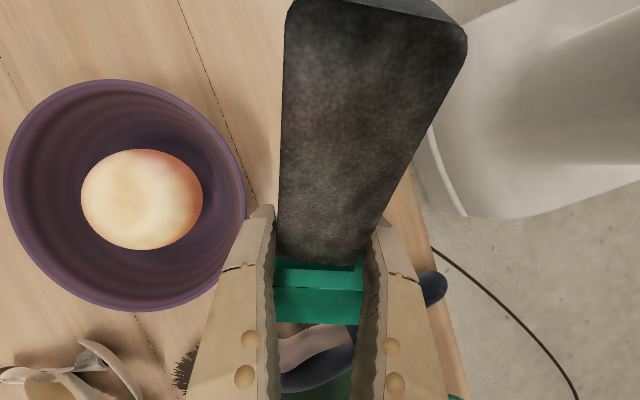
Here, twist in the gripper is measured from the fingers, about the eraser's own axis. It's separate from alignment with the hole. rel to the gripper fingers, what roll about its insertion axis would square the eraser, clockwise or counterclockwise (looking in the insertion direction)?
counterclockwise

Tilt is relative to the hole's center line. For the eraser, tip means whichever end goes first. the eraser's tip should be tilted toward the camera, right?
yes

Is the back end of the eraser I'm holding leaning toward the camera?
Yes.

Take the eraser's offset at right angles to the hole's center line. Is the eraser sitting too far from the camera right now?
Yes

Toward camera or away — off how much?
1.6 mm away from the camera.

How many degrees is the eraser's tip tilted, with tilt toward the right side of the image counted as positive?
-5°
